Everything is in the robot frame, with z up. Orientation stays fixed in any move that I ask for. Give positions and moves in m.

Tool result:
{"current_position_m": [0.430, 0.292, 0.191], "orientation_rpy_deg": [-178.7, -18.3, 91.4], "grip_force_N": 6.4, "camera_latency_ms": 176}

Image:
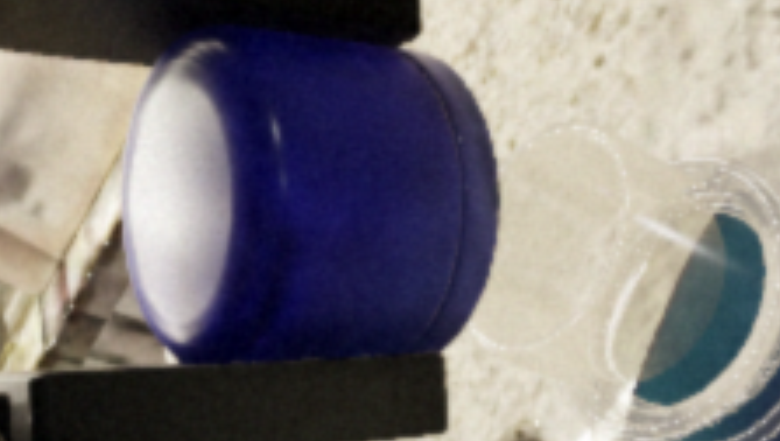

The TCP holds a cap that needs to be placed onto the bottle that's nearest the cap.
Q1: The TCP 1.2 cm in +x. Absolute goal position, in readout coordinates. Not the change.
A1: [0.442, 0.292, 0.191]
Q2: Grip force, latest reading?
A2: 6.4 N
